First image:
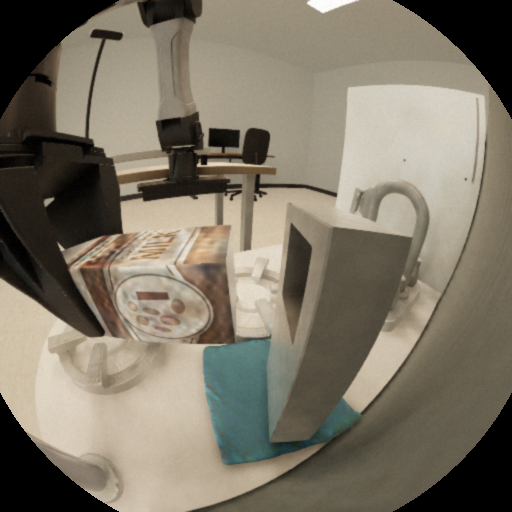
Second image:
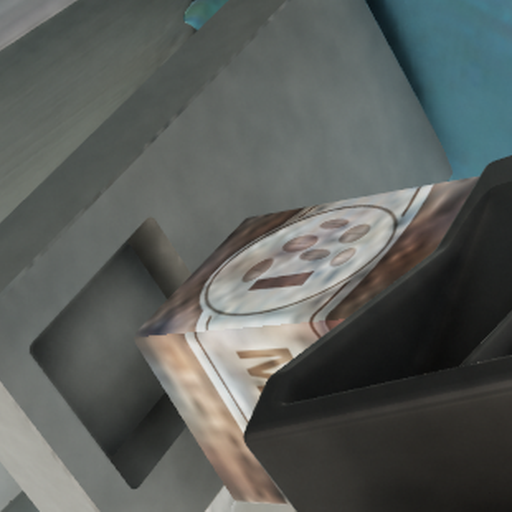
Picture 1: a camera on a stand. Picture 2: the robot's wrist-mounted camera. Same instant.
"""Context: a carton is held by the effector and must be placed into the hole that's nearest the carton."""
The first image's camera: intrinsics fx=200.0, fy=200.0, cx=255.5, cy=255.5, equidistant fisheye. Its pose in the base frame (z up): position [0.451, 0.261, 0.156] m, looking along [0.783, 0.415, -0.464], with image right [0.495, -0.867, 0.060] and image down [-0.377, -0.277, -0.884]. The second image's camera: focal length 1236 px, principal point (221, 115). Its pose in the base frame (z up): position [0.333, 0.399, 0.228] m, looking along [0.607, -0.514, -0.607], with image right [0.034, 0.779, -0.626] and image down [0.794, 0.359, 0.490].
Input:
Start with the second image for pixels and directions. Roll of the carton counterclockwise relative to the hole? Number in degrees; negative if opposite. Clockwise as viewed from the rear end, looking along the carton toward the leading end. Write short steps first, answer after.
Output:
Across its leading end, its midline runs from (194, 272) to (292, 434)
Matched to the hole, that would run from (188, 278) to (297, 427)
So it's rolled about 6° clockwise
Answer: -6
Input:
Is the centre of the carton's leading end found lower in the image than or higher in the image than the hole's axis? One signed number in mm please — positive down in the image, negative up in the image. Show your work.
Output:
Leading end at (244, 354), hole at (142, 351)
Gap along the axis ≈ 24.2 mm
Pushed straight in, it lands at (161, 345)
Its miss has a component of 7.3 px up in the image
Scale that way ≈ 5.14 px/mm
Offset = 7.3 / 5.14 = 1.4 mm
Answer: -1.4
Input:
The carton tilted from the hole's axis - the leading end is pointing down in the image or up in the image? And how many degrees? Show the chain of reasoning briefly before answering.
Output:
Leading end at (244, 354)
10 mm back along its center line: (282, 352)
If it were straight, that would be at (281, 359)
The difference has a component of 6.6 px up in the image
At about 5.68 px/mm, that's 6.6 / 5.68 = 1.2 mm
Its rear end leans asin(1.2 / 10) = 7° that way, so its leading end points down in the image
Answer: 7° down
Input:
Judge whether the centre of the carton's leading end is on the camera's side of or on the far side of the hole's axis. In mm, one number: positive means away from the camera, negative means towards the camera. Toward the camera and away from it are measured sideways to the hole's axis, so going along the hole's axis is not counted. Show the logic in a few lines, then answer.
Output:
The second image: leading end at (244, 354), hole at (142, 351)
The first image: leading end at (232, 280), hole at (292, 277)
Let g be the gap along the axis, d the offset away from the second image's camera, and s the offset downward in the second image
s ≈ -1.4 mm
In the second image it looks 18.6 mm out along the axis: 0.62 g + 0.78 d = 18.6
In the first image it looks 24.5 mm out along the axis: 0.98 g + 0.2 d + 0.05 s = 24.5
Solving: g = 24.1 mm, d = 4.7 mm
Answer: 4.7
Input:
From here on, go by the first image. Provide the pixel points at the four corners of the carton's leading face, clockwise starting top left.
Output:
(231, 223), (236, 290), (236, 345), (225, 261)
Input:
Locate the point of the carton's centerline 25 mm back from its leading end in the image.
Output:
(175, 282)
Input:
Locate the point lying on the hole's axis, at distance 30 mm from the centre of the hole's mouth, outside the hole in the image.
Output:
(217, 273)
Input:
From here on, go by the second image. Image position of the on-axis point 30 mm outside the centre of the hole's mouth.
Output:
(246, 363)
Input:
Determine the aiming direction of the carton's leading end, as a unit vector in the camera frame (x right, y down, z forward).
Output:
[-0.67, 0.18, 0.71]
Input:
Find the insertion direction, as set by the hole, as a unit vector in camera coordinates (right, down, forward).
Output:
[-0.67, 0.07, 0.74]
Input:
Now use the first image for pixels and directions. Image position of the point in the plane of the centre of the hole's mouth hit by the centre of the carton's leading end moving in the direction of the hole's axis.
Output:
(290, 283)
